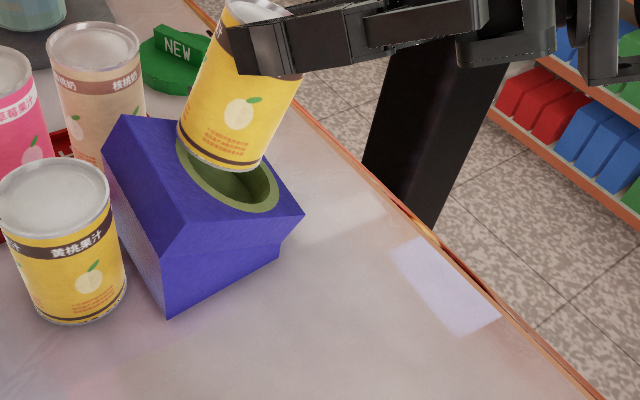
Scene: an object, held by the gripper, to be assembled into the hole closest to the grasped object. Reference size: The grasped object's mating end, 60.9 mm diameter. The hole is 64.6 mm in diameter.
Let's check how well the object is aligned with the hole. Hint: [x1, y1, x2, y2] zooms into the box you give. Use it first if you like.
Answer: [110, 50, 300, 240]
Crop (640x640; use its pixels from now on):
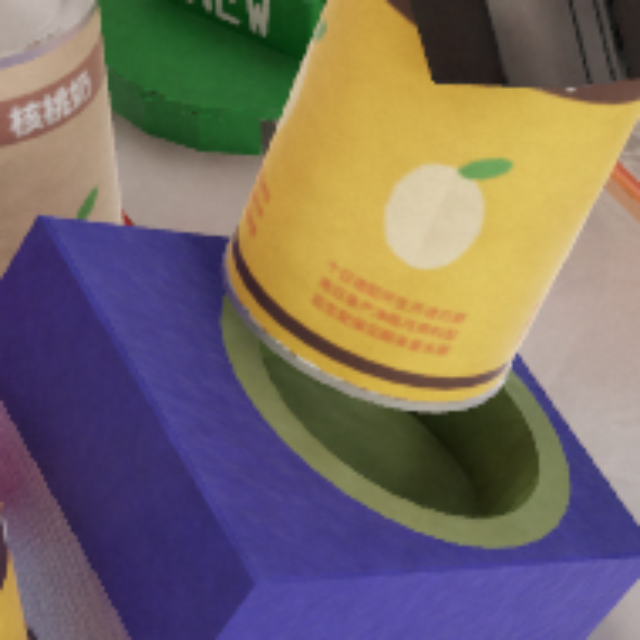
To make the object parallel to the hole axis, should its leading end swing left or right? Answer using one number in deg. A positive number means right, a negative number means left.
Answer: -9
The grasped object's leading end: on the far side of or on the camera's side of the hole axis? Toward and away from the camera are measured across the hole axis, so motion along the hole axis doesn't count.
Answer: Far side
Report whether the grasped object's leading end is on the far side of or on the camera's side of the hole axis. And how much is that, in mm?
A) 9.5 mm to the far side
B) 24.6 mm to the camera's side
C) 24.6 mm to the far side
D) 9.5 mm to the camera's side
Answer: A
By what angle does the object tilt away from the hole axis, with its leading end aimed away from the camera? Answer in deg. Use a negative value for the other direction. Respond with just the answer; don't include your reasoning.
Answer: 3
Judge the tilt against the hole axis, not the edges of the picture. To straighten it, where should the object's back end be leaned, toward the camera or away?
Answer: It should be leaned away from the camera.
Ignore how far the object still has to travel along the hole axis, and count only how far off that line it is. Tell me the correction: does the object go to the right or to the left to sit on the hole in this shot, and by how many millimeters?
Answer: To the right, 15.6 millimeters
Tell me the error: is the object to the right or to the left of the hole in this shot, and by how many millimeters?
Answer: To the left, 15.6 millimeters
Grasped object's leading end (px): (369, 312)
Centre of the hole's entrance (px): (404, 397)
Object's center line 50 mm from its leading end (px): (464, 105)
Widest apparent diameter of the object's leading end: 308 px
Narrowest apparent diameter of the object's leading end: 157 px
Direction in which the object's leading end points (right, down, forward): [-0.45, 0.72, 0.52]
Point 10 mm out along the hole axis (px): (430, 362)
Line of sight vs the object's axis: 59°
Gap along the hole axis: 5.9 mm
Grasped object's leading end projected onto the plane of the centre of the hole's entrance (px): (354, 332)
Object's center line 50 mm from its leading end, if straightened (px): (502, 125)
